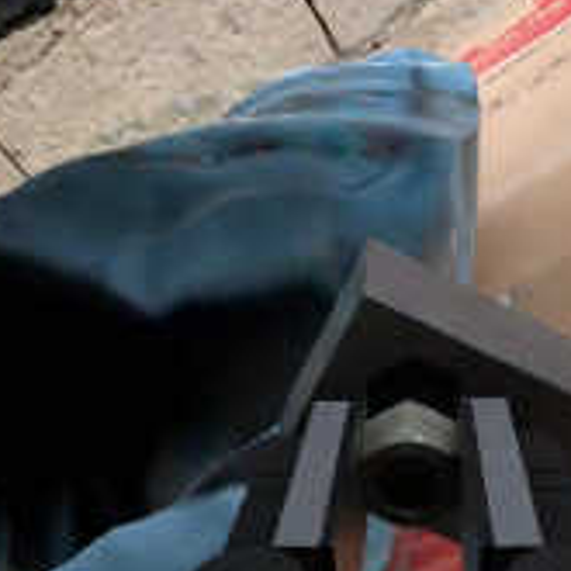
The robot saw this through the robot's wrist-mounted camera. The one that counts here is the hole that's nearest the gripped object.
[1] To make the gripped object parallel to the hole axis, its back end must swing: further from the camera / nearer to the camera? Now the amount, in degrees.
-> Further, 3.1°

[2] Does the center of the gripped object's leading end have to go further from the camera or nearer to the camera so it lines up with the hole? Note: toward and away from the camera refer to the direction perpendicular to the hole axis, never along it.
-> Further

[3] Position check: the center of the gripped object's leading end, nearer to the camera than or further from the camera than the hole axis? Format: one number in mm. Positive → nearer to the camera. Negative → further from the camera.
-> +2
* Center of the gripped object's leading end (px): [409, 445]
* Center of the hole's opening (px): [413, 405]
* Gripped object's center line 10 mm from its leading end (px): [409, 481]
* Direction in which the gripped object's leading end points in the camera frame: [0.05, -0.48, 0.87]
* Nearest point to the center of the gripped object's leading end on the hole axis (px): [414, 455]
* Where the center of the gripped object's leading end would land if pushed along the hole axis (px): [408, 396]
